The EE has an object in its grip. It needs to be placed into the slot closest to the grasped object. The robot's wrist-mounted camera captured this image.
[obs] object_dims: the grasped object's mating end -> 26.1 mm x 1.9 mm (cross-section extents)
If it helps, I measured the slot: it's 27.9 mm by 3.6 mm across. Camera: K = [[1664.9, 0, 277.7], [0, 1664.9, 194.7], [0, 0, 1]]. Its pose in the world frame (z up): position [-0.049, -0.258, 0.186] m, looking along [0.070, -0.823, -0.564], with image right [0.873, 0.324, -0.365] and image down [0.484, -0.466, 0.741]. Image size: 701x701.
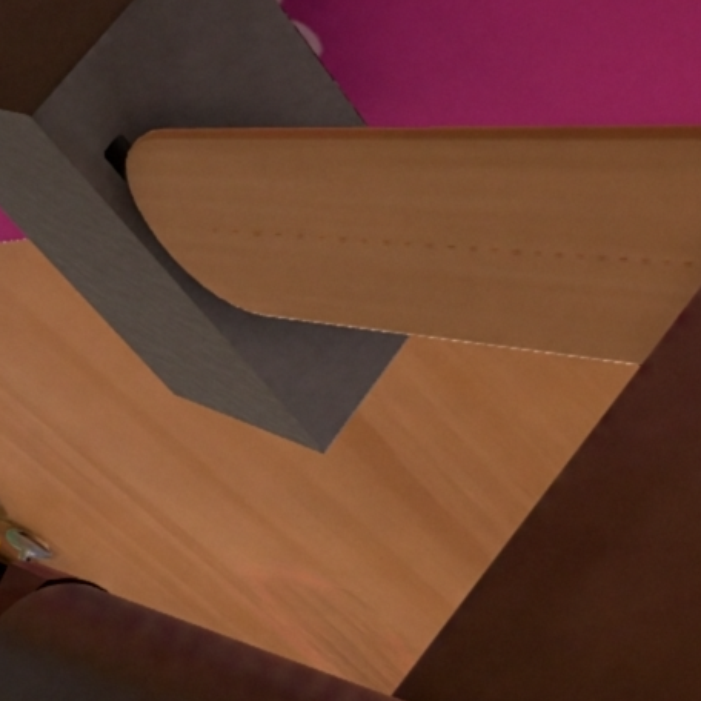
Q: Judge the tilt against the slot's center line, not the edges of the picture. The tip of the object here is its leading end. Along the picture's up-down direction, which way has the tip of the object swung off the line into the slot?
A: Downward
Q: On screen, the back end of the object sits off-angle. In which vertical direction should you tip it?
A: Down
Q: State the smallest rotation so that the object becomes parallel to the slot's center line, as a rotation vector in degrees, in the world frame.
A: [4, -2, -3]
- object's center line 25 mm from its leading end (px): [284, 230]
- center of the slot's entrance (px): [176, 220]
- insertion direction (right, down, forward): [-0.62, -0.14, 0.77]
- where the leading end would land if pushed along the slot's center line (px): [144, 217]
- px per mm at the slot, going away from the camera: 6.7
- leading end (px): [150, 219]
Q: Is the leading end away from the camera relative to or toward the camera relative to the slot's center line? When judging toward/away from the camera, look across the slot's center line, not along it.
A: toward
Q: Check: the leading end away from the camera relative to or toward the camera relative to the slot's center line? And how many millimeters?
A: 5 mm toward
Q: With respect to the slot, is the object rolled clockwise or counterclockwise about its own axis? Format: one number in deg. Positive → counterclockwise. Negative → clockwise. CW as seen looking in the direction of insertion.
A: -10
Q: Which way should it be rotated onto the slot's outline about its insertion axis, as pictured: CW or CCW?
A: CCW
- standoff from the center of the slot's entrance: 1 mm
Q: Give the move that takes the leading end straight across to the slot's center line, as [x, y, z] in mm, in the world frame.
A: [3.6, -1.5, -2.8]
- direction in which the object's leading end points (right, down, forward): [-0.63, -0.03, 0.77]
